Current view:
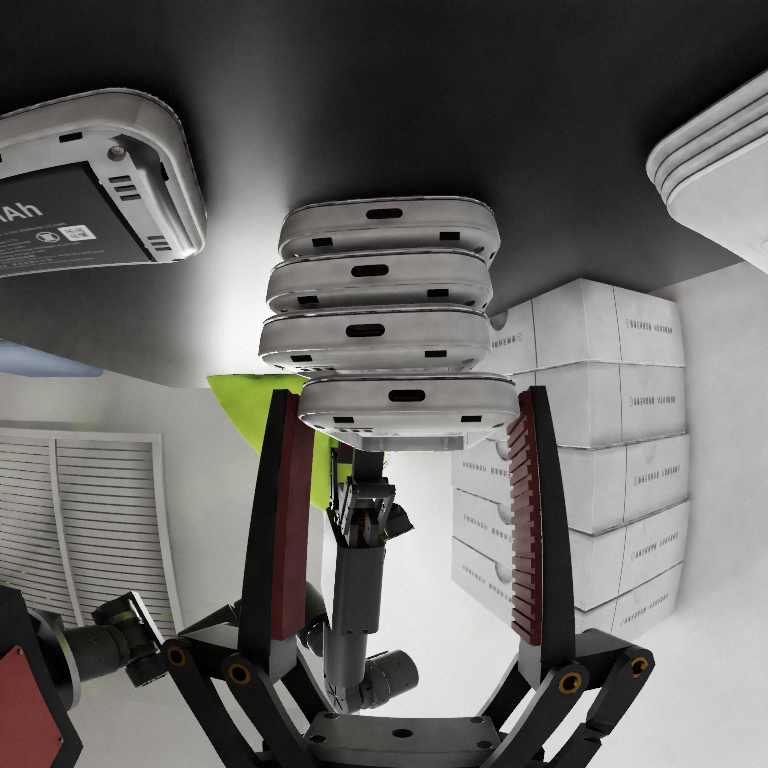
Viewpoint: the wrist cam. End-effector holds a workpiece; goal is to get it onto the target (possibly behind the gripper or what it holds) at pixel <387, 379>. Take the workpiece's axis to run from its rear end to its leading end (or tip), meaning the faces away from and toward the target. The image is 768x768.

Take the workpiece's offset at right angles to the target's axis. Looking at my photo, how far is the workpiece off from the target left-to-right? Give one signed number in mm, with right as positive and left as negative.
+9 mm
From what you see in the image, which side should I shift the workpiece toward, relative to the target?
The left
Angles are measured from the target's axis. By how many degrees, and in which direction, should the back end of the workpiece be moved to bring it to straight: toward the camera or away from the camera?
9.6°, away from the camera
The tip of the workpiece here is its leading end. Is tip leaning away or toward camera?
away
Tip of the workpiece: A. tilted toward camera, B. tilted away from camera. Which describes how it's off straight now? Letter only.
B
